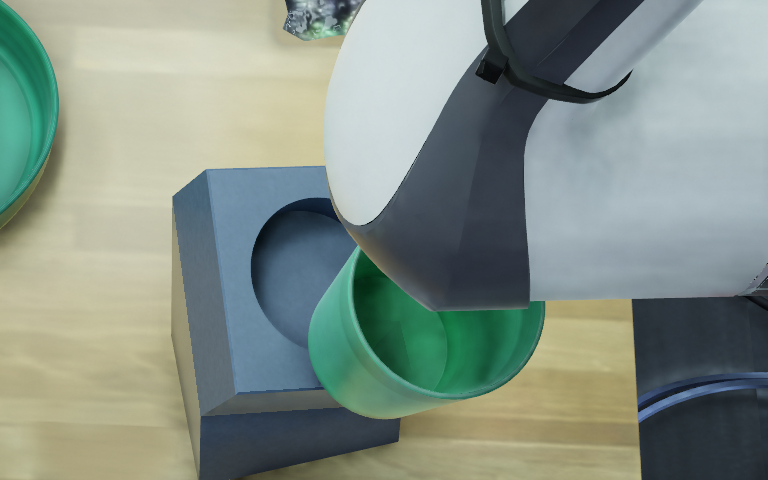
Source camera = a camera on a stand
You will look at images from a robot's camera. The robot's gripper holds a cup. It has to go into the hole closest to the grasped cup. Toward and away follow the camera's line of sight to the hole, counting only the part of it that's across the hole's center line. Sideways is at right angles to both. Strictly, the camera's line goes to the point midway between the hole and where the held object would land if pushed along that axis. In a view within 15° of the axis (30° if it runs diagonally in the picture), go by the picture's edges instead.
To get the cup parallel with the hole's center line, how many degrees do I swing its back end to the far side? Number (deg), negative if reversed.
6
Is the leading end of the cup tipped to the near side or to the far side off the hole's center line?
Far side
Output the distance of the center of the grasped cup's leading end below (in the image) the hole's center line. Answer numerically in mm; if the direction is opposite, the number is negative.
33.5
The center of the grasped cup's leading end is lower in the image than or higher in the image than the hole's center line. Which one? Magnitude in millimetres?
33.5 mm lower
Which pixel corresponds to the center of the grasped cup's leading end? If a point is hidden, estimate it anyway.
(379, 346)
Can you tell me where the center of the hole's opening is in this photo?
(326, 275)
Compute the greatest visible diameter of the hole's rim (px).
162
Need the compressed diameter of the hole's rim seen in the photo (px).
144
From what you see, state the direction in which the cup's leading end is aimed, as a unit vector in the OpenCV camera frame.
[-0.29, 0.24, 0.93]
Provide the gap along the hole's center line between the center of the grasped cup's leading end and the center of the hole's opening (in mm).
6.4
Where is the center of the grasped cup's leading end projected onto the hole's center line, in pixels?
(332, 271)
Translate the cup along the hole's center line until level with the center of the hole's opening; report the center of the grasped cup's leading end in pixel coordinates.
(372, 349)
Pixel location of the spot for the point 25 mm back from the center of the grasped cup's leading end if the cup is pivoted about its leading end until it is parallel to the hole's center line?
(405, 330)
